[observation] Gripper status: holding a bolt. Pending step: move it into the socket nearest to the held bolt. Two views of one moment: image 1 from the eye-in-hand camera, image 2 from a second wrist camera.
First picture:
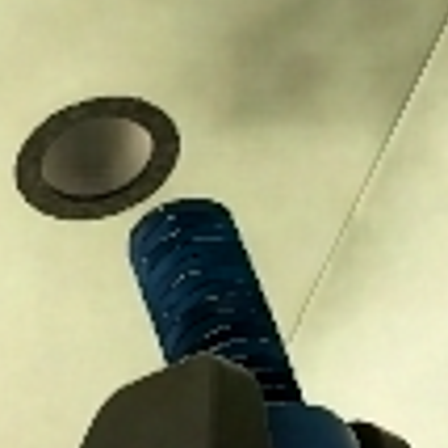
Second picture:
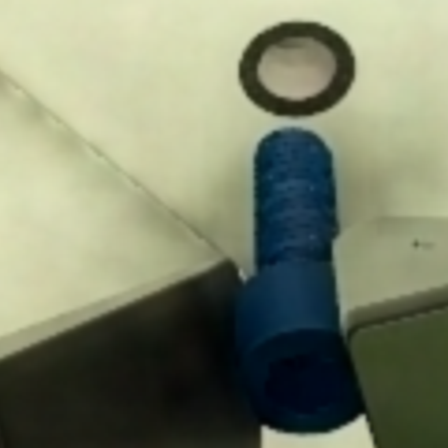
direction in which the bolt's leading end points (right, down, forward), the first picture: [-0.27, -0.62, 0.73]
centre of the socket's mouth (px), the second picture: (297, 70)
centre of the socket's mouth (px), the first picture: (98, 160)
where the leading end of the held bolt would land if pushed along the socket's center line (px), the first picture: (147, 141)
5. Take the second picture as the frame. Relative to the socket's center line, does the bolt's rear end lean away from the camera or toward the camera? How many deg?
0°
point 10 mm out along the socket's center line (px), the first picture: (128, 255)
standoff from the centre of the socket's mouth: 9.7 mm
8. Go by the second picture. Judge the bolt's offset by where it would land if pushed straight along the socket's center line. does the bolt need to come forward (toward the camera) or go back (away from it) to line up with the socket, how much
forward, 3.8 mm
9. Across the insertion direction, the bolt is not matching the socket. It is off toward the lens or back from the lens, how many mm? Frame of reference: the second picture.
Back from the lens, 3.8 mm.
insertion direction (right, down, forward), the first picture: [-0.27, -0.62, 0.74]
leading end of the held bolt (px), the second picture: (293, 157)
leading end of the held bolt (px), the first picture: (179, 232)
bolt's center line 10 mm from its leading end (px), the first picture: (216, 337)
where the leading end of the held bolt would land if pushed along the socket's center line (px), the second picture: (287, 99)
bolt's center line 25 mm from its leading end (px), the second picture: (307, 348)
